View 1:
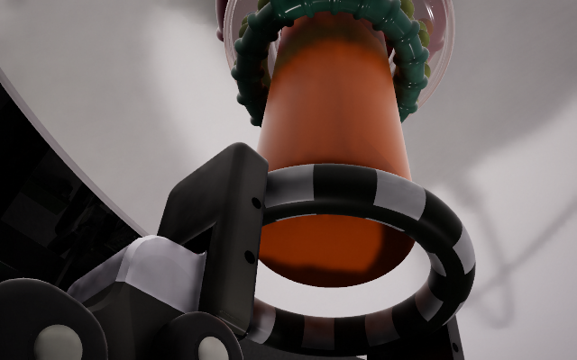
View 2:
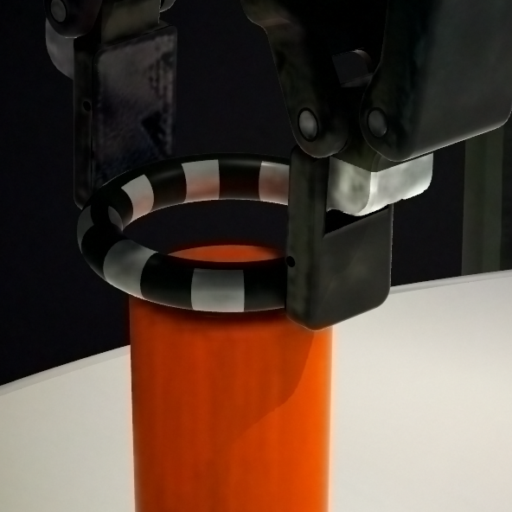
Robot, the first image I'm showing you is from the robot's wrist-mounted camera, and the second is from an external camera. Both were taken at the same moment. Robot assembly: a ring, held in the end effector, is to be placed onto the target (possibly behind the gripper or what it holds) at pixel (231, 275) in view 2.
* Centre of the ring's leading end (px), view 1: (328, 256)
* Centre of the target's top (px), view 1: (329, 237)
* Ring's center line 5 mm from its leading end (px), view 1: (328, 275)
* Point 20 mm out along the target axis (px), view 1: (328, 309)
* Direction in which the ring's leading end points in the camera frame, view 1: [0.06, -0.69, 0.72]
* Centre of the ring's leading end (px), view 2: (230, 251)
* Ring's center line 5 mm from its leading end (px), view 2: (230, 228)
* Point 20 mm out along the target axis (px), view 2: (231, 180)
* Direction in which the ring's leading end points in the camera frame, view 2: [-0.03, 0.91, 0.42]
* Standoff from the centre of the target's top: 0.0052 m
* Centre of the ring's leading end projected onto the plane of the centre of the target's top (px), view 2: (230, 276)
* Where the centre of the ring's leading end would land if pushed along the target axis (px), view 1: (328, 239)
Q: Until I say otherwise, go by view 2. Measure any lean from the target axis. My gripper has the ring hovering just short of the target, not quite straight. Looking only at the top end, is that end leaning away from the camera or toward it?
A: Toward the camera.
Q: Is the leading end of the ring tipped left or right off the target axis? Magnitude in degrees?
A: 0°
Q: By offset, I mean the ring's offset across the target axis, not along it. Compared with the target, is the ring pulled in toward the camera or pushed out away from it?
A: Pulled in
